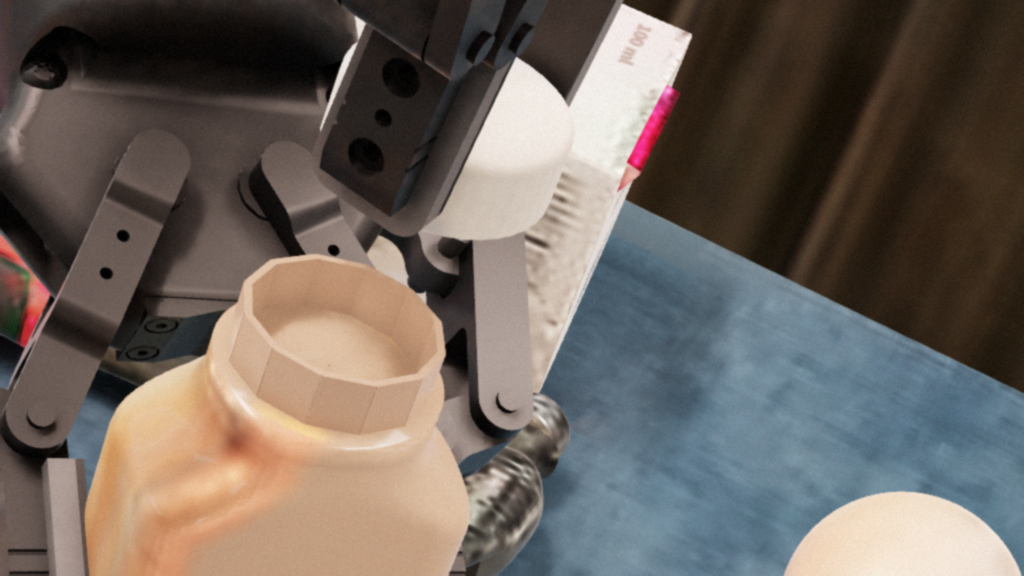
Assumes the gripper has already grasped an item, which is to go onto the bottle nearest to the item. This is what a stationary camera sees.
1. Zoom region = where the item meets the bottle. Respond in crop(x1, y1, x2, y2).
crop(150, 70, 600, 520)
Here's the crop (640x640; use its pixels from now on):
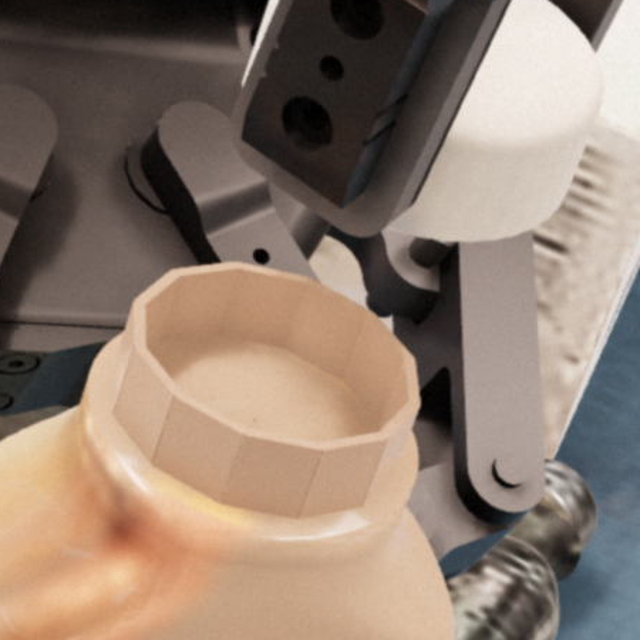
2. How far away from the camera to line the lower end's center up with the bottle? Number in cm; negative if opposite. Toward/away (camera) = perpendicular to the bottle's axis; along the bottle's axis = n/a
-2.35
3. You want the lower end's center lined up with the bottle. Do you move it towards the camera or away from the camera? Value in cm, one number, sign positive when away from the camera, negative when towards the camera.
-2.35
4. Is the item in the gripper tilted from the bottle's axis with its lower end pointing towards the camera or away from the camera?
away
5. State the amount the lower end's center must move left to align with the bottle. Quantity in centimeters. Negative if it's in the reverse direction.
+0.54
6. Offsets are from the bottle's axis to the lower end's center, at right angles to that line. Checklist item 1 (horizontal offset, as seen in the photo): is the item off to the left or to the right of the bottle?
Right
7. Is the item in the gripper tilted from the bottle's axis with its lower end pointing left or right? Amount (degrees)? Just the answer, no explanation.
0.3° right
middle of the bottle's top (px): (278, 352)
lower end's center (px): (405, 136)
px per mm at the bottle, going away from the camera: 4.8
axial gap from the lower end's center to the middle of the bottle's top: 1.97 cm
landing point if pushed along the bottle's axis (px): (357, 266)
